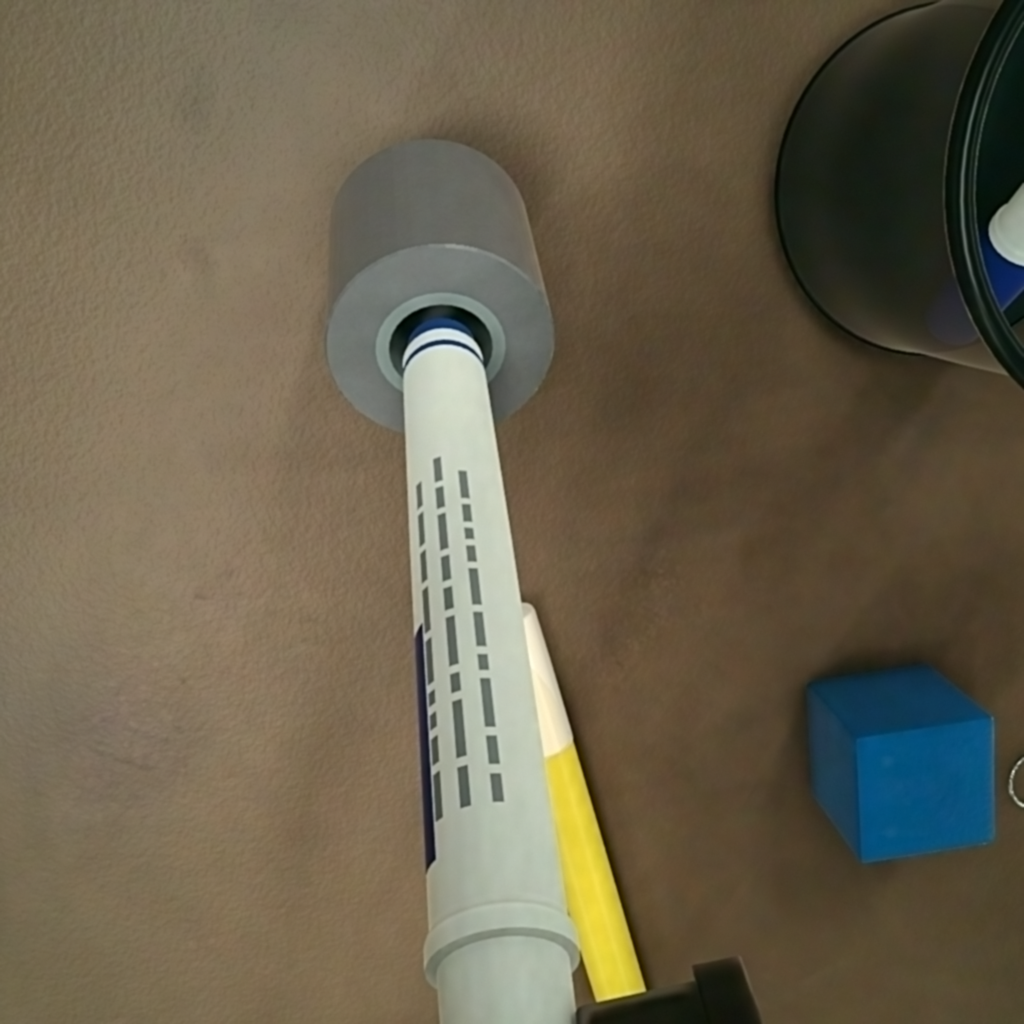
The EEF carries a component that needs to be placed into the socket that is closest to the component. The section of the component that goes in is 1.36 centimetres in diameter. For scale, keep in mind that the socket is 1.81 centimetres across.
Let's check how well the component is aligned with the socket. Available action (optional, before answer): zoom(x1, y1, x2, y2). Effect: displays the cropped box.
zoom(250, 230, 560, 540)
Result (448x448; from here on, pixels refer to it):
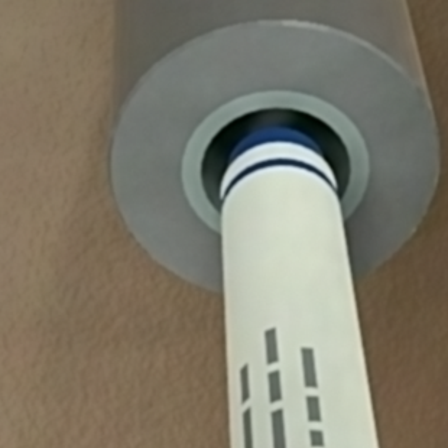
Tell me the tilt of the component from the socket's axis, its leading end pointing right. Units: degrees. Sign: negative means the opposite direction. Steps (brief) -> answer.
Leading end at (276, 167)
30 mm back along its center line: (292, 326)
If it were straight, that would be at (292, 330)
The difference has a component of 0.4 px left
At about 9.62 px/mm, that's 0.4 / 9.62 = 0.0 mm
Its tail end leans asin(0.0 / 30) = 0° that way
Final answer: 0
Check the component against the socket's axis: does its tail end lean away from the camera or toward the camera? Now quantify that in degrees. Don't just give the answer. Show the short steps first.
Leading end at (276, 167)
30 mm back along its center line: (292, 326)
If it were straight, that would be at (292, 330)
The difference has a component of 3.4 px toward the camera
At about 7.36 px/mm, that's 3.4 / 7.36 = 0.5 mm
Its tail end leans asin(0.5 / 30) = 1° that way, so its leading end points away from the camera
Final answer: toward, 1 deg
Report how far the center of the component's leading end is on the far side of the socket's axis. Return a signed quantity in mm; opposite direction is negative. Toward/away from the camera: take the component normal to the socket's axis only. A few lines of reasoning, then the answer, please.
Leading end at (276, 167), socket at (276, 172)
Gap along the axis ≈ 2.6 mm
Pushed straight in, it lands at (275, 155)
Its miss has a component of 17.5 px toward the camera
Scale that way ≈ 6.99 px/mm
Offset = 17.5 / 6.99 = 2.5 mm
Final answer: -2.5
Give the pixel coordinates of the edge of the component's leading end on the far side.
(280, 207)
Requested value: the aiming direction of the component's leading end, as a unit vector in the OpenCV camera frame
[-0.10, -0.67, 0.74]
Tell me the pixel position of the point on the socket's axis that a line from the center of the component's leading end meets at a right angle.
(277, 184)
